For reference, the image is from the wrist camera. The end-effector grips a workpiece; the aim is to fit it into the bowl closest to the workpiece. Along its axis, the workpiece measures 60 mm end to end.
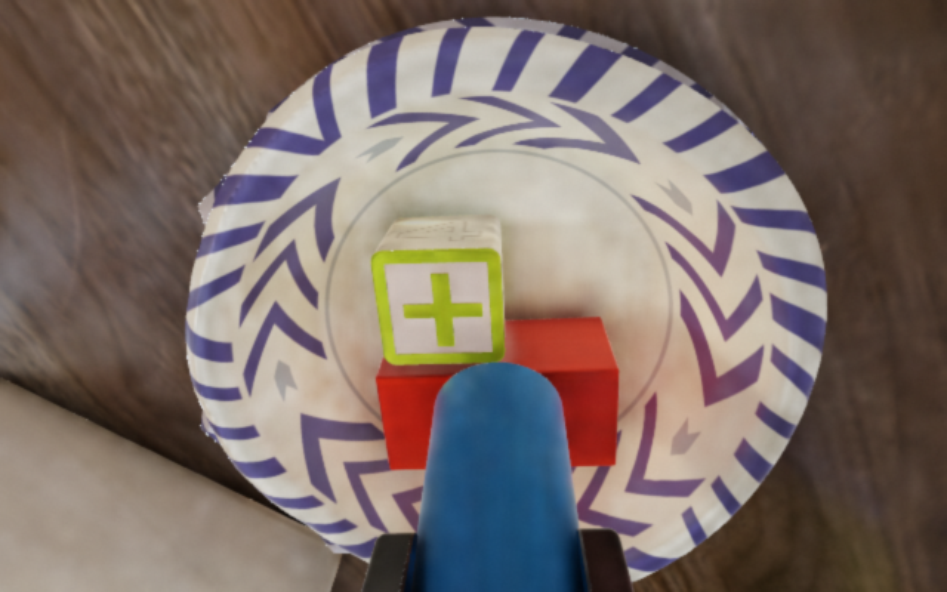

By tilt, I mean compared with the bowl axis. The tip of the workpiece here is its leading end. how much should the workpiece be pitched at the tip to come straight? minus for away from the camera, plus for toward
-8°
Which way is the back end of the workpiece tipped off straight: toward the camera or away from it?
The back end is tipped away from the camera.
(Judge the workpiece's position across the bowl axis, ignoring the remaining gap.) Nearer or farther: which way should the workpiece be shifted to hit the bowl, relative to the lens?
Nearer
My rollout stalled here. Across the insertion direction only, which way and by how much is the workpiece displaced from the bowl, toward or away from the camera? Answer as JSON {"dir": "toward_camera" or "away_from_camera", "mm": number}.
{"dir": "away_from_camera", "mm": 6}
